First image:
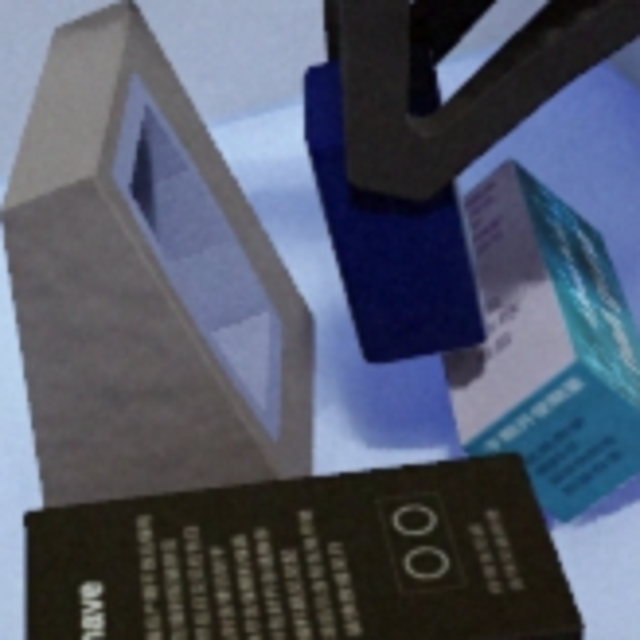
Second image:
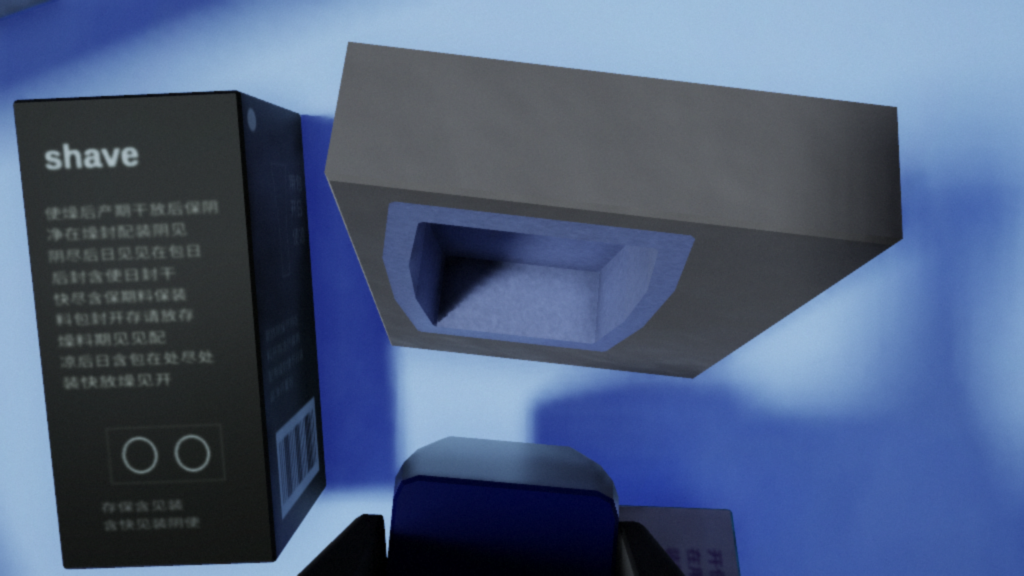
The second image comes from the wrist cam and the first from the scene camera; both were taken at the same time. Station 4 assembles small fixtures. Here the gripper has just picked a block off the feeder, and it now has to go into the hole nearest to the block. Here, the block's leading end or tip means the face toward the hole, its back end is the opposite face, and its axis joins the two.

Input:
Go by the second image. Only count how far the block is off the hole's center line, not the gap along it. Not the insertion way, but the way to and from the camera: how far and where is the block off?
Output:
2.0 mm too far from the camera

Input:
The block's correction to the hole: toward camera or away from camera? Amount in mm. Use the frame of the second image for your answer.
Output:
Toward camera, 2.0 mm.

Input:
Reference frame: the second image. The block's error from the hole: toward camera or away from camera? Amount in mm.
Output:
Away from camera, 2.0 mm.

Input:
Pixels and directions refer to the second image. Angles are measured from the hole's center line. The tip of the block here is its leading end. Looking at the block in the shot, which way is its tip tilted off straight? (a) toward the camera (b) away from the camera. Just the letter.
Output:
a

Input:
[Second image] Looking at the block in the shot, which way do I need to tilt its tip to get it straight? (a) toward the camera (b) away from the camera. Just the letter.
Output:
b

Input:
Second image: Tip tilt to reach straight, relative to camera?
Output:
12° away from the camera.
